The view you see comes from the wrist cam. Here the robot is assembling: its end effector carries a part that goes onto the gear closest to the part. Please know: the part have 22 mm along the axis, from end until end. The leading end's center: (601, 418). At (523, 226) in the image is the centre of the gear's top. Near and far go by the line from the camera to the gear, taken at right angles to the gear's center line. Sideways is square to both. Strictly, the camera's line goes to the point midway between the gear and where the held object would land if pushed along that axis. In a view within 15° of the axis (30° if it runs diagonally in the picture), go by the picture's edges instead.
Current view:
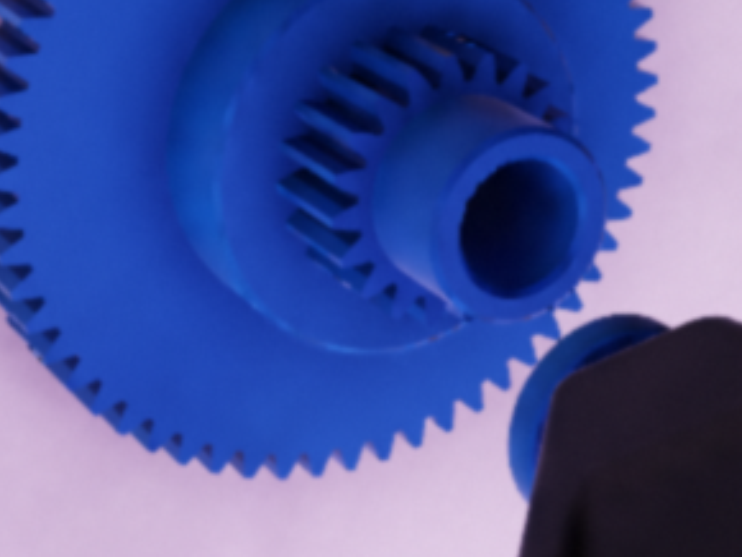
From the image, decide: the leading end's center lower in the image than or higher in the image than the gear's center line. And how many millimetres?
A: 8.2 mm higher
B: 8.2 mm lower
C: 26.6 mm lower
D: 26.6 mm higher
B
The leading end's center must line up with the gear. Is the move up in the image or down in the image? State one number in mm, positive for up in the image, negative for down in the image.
8.2
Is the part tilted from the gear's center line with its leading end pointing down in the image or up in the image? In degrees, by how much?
Up, 1°
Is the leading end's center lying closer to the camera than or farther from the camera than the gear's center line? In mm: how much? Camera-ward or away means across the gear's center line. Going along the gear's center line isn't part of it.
Closer, 2.5 mm
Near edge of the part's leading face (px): (525, 371)
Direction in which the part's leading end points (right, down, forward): [-0.54, -0.14, 0.83]
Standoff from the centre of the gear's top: 23.4 mm
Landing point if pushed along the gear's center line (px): (439, 307)
